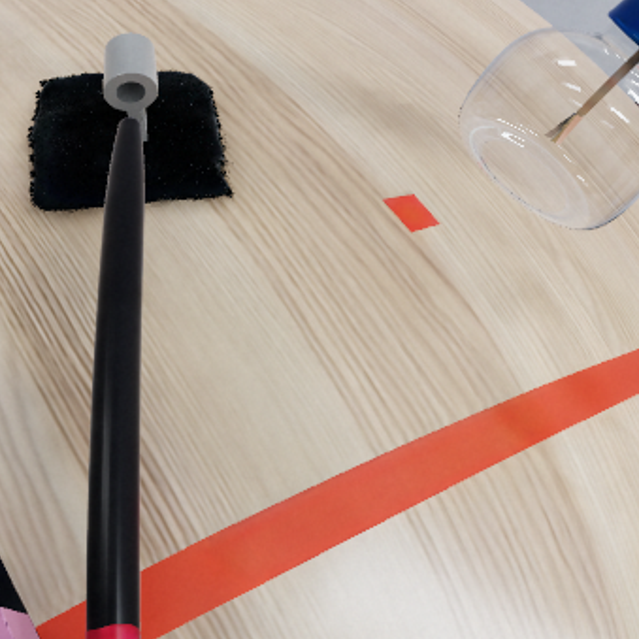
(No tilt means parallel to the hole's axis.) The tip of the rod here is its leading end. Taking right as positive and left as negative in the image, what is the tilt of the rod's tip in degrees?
3°

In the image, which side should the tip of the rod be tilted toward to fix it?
Left

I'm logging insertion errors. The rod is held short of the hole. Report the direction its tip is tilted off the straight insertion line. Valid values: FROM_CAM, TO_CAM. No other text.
FROM_CAM

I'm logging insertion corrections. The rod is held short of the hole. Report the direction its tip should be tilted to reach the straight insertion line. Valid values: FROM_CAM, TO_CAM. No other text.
TO_CAM

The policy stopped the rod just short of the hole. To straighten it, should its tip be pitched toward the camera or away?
Its tip should be pitched toward the camera.
